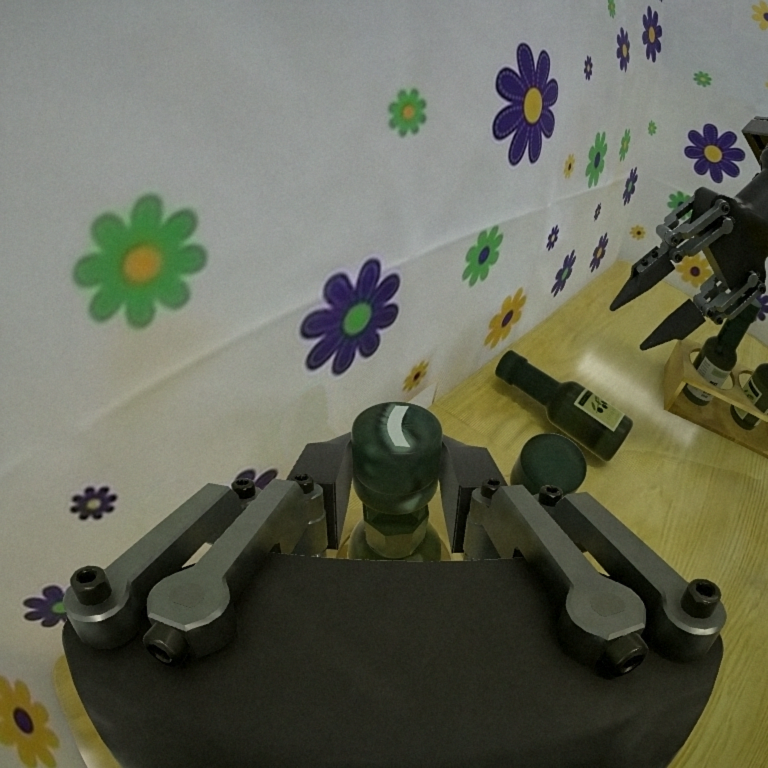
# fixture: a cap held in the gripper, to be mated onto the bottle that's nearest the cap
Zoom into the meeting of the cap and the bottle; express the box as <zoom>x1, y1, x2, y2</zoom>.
<zoom>290, 390, 460, 560</zoom>
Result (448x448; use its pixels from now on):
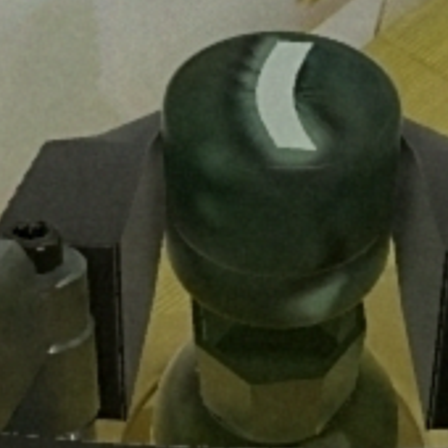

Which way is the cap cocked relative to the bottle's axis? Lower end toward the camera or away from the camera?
Toward

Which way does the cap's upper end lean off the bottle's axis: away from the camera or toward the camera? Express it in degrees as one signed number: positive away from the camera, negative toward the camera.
15

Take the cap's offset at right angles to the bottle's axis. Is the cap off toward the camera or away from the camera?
away from the camera

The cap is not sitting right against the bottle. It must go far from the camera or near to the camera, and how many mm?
Near to the camera, by 6.3 mm.

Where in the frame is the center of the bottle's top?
[276, 303]

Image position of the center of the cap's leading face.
[277, 250]

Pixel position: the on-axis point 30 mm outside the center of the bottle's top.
[278, 192]

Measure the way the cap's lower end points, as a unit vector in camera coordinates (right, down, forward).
[-0.01, 0.86, 0.51]

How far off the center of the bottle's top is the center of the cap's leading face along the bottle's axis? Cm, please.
0.44 cm

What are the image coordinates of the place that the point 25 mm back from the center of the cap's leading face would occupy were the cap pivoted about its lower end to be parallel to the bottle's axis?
[278, 152]

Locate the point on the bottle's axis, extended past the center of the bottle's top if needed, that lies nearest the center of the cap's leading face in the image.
[277, 289]

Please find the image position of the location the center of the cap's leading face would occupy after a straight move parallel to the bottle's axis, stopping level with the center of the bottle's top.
[277, 265]

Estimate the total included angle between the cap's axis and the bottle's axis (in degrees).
15 deg
